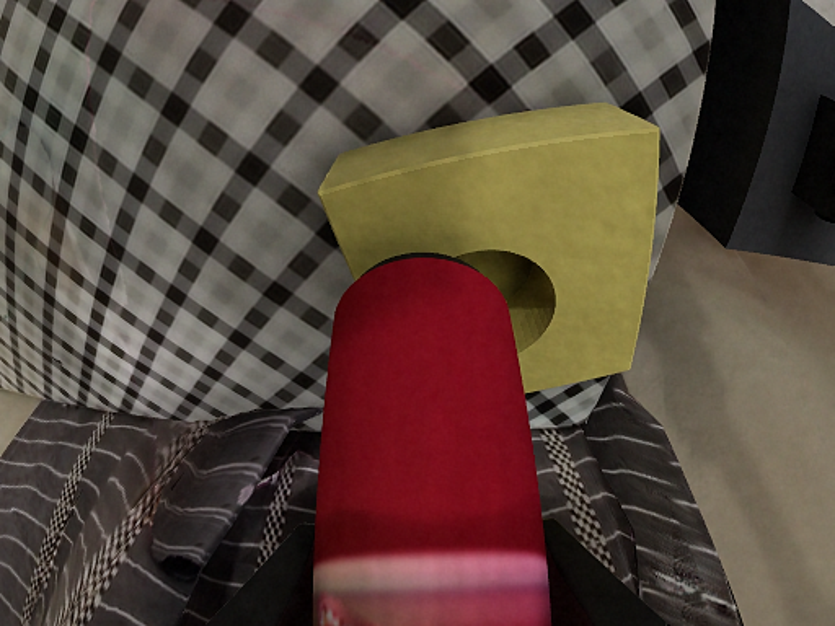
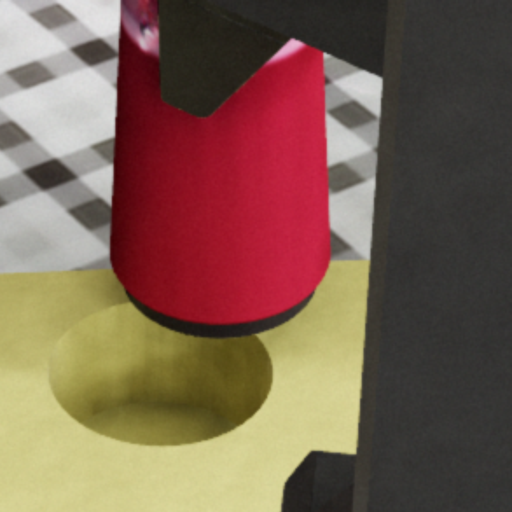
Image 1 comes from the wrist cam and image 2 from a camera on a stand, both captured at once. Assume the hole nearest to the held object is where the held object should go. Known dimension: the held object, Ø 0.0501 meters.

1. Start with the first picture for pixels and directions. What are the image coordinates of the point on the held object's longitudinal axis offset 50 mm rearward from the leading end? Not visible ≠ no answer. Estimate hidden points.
[426, 470]
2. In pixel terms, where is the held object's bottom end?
[421, 313]
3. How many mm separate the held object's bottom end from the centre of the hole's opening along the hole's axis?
11.2 mm
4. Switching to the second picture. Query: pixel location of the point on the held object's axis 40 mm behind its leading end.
[220, 137]
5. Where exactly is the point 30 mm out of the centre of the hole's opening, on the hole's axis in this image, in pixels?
[162, 267]
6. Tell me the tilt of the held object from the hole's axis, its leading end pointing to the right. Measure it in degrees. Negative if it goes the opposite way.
1
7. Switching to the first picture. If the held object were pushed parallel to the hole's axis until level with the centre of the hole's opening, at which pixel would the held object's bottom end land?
[420, 291]
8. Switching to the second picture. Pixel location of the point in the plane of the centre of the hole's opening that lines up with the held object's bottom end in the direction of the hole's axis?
[218, 316]
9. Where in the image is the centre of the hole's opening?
[160, 370]
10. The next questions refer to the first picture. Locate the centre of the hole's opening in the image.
[484, 314]
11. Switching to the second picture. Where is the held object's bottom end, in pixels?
[220, 278]
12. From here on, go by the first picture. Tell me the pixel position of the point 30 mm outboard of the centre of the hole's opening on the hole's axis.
[498, 382]
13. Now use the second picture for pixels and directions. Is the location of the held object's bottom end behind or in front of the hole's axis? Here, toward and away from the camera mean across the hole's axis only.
behind
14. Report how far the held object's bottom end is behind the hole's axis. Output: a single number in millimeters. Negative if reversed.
20.0
